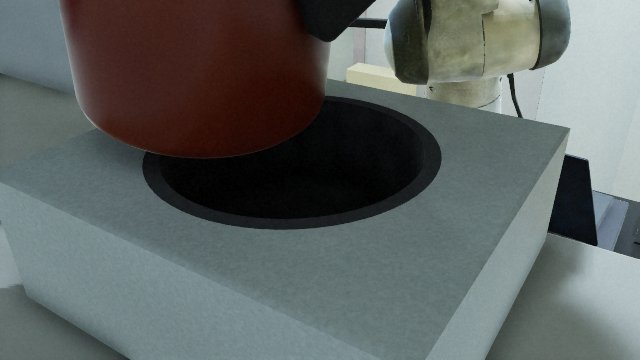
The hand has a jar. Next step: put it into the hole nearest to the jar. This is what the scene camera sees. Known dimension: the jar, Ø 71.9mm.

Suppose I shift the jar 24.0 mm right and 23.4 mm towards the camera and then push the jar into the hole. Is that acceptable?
No. Swing the jar's back end 5° left and 9° away from the camera, pivoting on its leading end. Then make that move, and guide it straight in.
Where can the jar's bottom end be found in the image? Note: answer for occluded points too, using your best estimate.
(205, 95)
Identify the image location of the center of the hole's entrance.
(293, 146)
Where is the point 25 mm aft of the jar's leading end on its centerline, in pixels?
(203, 15)
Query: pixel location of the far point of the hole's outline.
(282, 99)
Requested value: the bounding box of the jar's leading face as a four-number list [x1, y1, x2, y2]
[85, 46, 317, 162]
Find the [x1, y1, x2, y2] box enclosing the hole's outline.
[158, 99, 424, 218]
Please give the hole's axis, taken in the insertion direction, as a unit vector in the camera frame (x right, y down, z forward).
[0.01, 0.87, 0.49]
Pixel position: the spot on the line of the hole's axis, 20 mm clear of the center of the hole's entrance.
(290, 78)
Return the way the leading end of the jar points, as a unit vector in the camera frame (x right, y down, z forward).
[-0.10, 0.78, 0.61]
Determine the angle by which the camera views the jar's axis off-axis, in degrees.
60°
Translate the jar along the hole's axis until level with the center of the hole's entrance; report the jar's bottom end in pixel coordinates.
(208, 119)
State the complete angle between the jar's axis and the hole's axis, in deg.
11°
